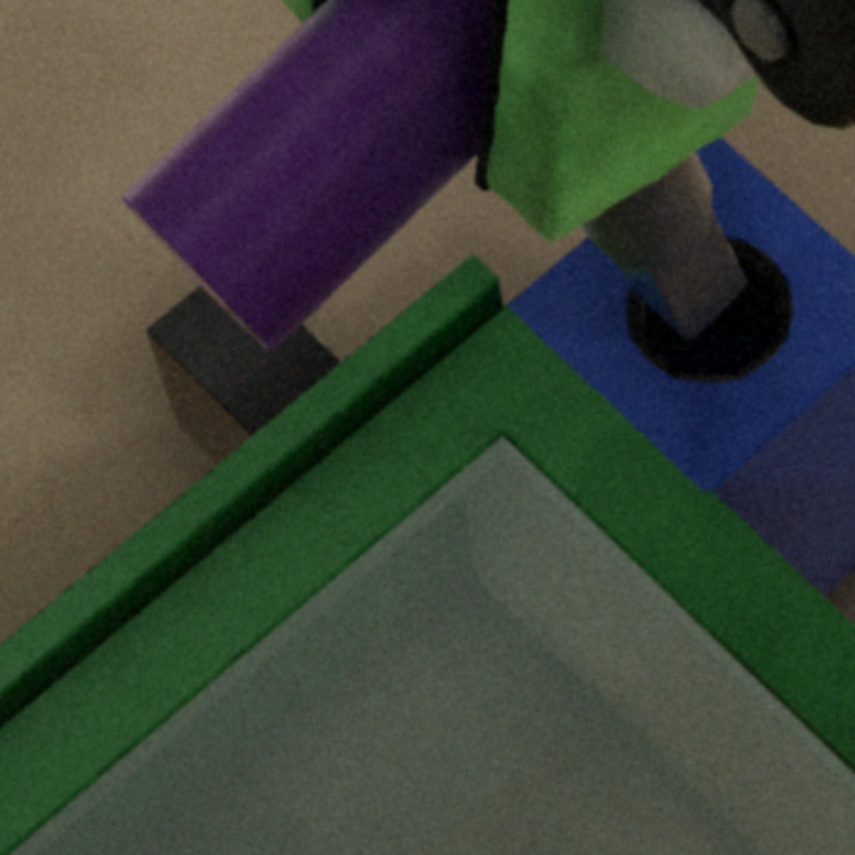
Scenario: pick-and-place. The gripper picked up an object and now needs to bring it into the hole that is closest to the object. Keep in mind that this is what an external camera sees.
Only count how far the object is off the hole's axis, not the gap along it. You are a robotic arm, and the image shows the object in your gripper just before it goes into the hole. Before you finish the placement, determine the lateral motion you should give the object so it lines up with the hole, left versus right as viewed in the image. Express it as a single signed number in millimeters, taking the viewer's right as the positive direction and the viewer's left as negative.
+1.3 mm

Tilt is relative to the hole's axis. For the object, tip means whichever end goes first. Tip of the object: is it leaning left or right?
Right.

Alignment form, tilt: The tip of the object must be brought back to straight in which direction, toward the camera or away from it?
The tip must be brought back 7° toward the camera.

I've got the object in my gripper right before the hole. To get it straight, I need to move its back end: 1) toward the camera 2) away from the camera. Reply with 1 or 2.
2

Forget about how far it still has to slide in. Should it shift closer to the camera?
No

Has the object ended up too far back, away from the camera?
No

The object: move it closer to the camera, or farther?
Farther
